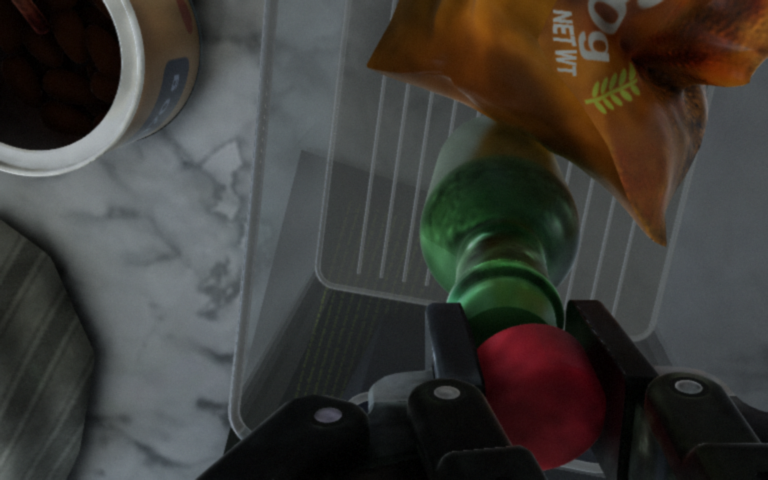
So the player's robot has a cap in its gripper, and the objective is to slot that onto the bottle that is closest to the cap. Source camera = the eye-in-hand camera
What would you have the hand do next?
Tilt the cap's tail end 8.8 deg left and 11.0 deg toward the camera, pivoting on its leading end. Move the cap 3.5 mm left and 2.1 mm toward the camera. Then guide it straight on.
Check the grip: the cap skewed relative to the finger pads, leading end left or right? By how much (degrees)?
Left, 1.1 deg
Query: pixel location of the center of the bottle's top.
[506, 357]
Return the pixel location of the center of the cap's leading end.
[525, 376]
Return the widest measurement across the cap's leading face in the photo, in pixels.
127 px
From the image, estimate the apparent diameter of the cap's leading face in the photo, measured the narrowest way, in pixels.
100 px
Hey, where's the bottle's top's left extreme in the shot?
[452, 360]
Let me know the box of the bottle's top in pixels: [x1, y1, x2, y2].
[452, 306, 560, 405]
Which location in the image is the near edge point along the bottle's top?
[501, 306]
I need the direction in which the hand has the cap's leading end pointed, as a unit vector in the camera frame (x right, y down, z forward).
[-0.06, -0.44, 0.89]
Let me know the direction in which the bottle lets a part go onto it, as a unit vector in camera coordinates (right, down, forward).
[0.12, -0.28, 0.95]
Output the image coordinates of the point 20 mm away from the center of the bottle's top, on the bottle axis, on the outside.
[509, 405]
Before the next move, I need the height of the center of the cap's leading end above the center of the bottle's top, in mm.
4.7 mm
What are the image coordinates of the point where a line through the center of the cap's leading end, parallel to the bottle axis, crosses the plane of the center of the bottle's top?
[524, 365]
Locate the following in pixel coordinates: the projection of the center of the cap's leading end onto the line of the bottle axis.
[506, 367]
